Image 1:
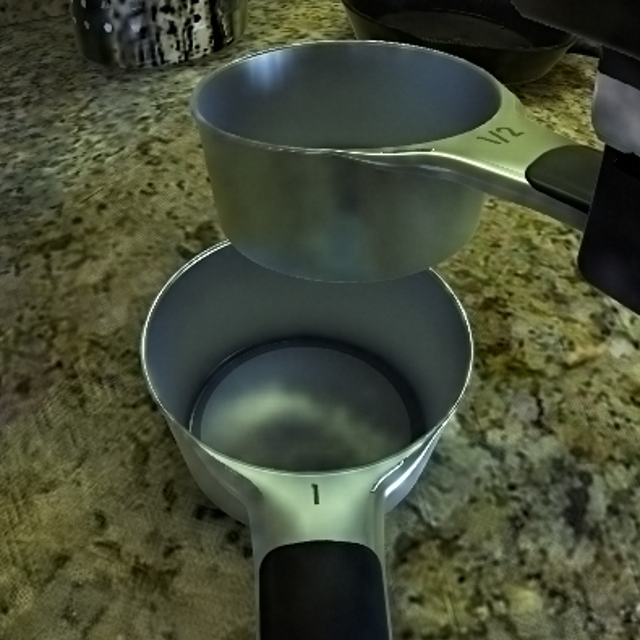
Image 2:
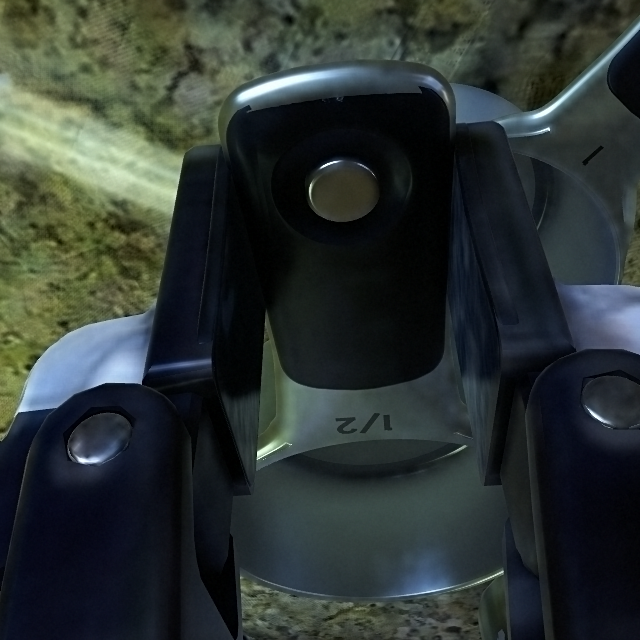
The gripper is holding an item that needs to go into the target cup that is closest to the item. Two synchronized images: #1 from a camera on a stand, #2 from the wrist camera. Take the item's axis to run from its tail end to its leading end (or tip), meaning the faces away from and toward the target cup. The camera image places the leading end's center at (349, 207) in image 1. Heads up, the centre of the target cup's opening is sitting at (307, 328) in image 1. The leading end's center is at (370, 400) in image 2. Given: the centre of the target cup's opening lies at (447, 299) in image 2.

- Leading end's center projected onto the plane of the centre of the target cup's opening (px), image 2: (363, 335)
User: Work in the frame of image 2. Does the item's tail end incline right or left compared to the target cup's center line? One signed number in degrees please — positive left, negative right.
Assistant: 1
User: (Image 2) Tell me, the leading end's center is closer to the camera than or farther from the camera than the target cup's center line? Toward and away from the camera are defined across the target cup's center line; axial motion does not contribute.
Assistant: Farther
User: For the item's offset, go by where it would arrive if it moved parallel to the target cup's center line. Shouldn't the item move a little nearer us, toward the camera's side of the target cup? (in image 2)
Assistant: Yes
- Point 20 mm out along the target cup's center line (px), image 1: (309, 271)
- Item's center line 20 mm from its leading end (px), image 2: (376, 473)
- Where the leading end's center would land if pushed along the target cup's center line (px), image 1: (344, 273)
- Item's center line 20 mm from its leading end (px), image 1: (348, 138)
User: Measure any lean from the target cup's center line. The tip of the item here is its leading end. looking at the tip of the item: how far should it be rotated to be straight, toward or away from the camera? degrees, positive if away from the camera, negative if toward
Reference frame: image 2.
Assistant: +6°
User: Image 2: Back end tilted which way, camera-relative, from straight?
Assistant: Away from the camera.
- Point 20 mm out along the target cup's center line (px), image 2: (460, 354)
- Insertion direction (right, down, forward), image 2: [-0.02, -0.65, 0.76]
